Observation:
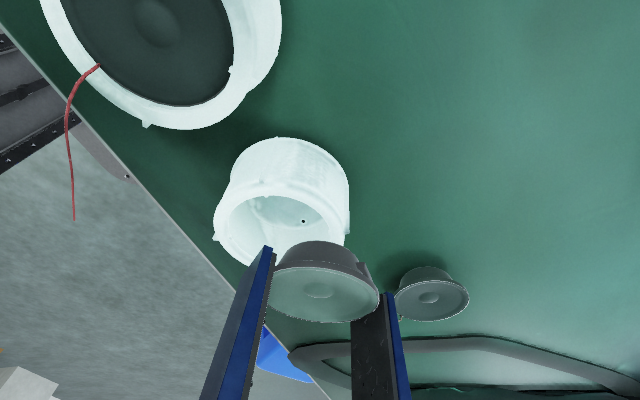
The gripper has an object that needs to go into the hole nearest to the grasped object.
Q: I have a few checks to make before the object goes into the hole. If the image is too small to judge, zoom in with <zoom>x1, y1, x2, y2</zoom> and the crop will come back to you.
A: <zoom>160, 40, 490, 370</zoom>
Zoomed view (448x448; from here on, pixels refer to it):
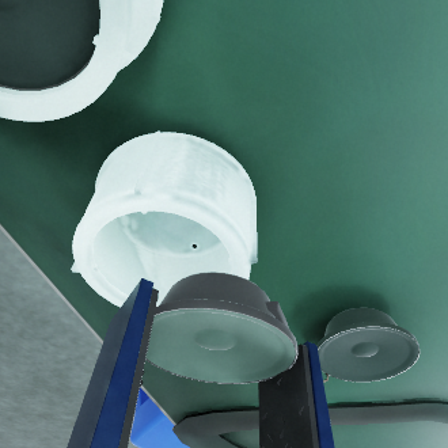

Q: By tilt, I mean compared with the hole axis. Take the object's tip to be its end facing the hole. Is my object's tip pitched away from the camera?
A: No.

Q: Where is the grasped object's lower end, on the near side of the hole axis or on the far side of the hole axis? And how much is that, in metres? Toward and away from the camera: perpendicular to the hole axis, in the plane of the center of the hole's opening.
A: far side, 0.0022 m

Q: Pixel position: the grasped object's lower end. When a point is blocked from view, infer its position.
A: [219, 297]

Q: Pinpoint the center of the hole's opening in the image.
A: [161, 266]

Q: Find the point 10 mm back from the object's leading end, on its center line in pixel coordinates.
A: [216, 323]

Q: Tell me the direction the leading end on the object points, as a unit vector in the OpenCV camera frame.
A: [0.10, -0.72, 0.68]

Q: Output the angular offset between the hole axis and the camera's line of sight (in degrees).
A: 48.0°

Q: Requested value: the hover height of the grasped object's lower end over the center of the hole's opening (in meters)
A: 0.0078 m

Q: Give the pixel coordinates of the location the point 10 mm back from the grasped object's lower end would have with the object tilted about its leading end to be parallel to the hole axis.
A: [217, 321]

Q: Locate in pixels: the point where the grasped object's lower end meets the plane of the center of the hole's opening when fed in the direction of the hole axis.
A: [220, 280]

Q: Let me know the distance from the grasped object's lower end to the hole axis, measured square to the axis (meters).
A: 0.0218 m
